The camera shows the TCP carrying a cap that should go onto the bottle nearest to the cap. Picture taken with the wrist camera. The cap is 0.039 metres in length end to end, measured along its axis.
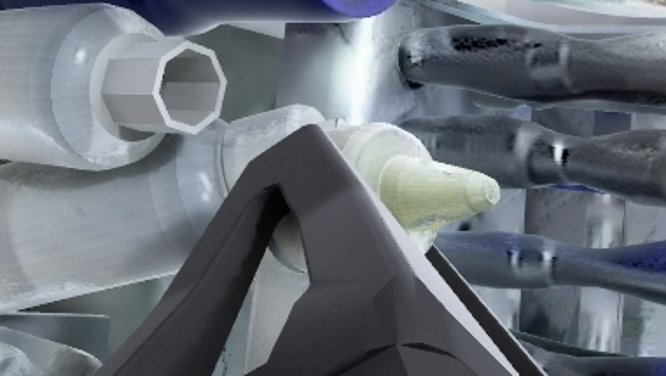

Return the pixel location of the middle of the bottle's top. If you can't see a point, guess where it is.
[190, 87]

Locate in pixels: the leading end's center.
[304, 203]

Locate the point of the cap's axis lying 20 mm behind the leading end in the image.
[390, 194]

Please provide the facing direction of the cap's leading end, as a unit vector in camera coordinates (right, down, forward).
[-0.64, 0.25, 0.72]

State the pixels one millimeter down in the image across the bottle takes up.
5.2

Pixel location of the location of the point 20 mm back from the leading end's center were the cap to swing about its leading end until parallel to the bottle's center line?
[393, 215]

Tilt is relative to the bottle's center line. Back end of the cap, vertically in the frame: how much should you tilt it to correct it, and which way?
8.8°, down

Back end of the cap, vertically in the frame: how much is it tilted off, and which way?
8.8°, up
